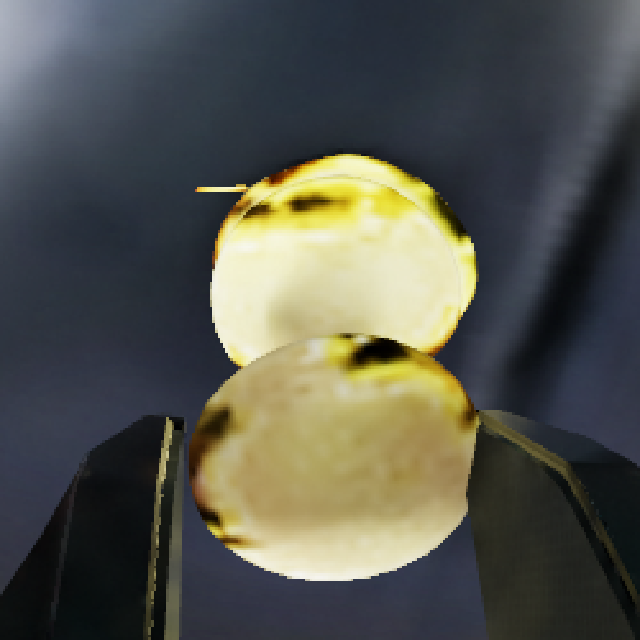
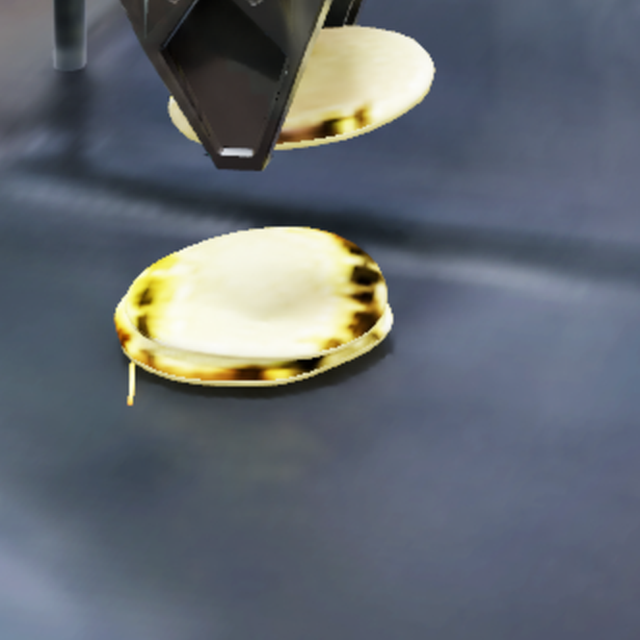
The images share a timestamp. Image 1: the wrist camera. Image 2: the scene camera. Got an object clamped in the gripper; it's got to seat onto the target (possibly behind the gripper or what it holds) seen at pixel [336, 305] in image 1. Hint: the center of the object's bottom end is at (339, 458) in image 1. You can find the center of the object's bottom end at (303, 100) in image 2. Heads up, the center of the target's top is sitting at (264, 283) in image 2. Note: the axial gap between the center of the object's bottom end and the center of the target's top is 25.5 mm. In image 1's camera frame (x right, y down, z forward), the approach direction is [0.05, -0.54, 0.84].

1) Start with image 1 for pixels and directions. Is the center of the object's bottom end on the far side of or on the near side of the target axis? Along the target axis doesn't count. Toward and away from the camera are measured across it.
far side

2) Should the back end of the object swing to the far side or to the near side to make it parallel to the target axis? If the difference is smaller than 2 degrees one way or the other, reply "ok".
far side

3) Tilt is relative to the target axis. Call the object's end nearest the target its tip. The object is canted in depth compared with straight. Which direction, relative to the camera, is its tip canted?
Away from the camera

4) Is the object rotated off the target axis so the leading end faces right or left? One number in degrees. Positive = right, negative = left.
0
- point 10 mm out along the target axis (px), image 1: (337, 343)
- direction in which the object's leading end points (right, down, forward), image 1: [0.06, -0.44, 0.90]
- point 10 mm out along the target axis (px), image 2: (260, 212)
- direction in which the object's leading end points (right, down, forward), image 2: [0.19, 0.89, 0.41]
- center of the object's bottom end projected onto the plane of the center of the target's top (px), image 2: (312, 285)
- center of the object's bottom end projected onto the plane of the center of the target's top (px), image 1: (335, 343)
